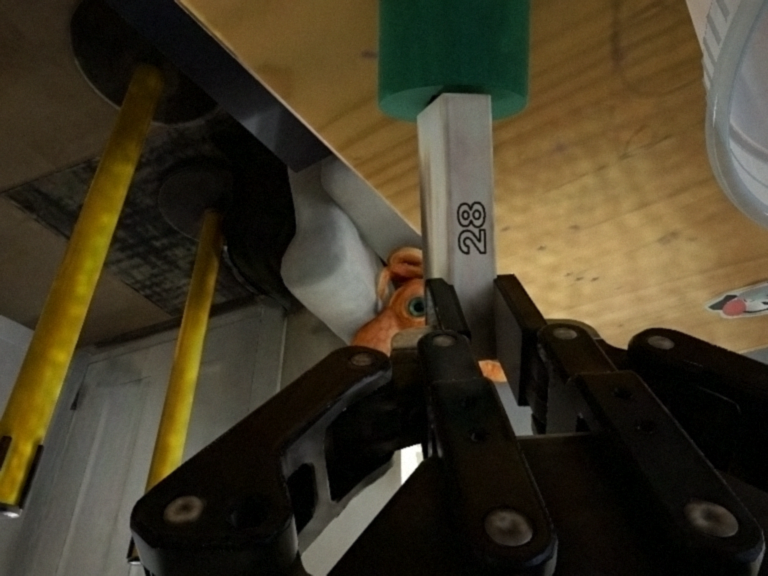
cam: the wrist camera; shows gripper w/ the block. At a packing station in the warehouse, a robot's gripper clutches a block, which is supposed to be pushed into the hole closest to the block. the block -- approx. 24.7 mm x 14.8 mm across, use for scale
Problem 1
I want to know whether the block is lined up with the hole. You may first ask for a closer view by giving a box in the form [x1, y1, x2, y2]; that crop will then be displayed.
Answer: [300, 10, 620, 330]
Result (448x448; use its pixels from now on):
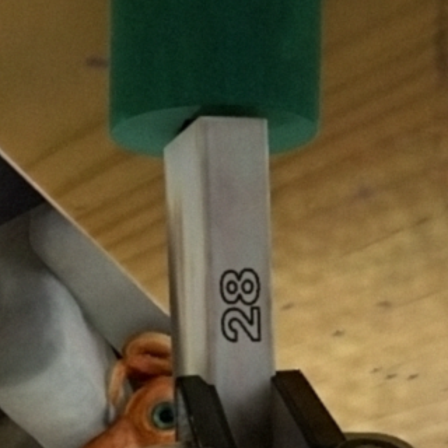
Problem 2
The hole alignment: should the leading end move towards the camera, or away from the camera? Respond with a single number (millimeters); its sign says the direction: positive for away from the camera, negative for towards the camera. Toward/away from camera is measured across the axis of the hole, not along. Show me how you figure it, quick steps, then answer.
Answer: Leading end at (212,132), hole at (212,136)
Gap along the axis ≈ 1.8 mm
Pushed straight in, it lands at (212,124)
Its miss has a component of 12.2 px towards the camera
Scale that way ≈ 1.27 px/mm
Offset = 12.2 / 1.27 = 9.6 mm
Final answer: 9.6
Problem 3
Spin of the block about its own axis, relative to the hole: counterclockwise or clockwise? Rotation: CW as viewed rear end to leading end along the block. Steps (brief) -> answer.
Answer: Across its leading end, its midline runs from (179,132) to (244,133)
Matched to the hole, that would run from (177,133) to (246,131)
So it's rolled about 11° clockwise
Final answer: clockwise
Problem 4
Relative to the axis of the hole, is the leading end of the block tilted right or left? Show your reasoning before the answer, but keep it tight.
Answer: Leading end at (212,132)
50 mm back along its center line: (220,367)
If it were straight, that would be at (208,368)
The difference has a component of 12.8 px right
At about 4.68 px/mm, that's 12.8 / 4.68 = 2.7 mm
Its rear end leans asin(2.7 / 50) = 3° that way, so its leading end points left
Final answer: left
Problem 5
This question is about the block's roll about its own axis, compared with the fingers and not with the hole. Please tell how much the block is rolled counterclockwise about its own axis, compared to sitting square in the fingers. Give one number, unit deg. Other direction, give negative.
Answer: -12
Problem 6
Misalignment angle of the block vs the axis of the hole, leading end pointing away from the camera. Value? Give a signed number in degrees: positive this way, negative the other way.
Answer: 0
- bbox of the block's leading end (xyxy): [162, 114, 268, 148]
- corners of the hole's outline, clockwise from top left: (185,118), (260,120), (235,151), (170,149)
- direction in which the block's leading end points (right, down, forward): [-0.04, -1.00, -0.04]
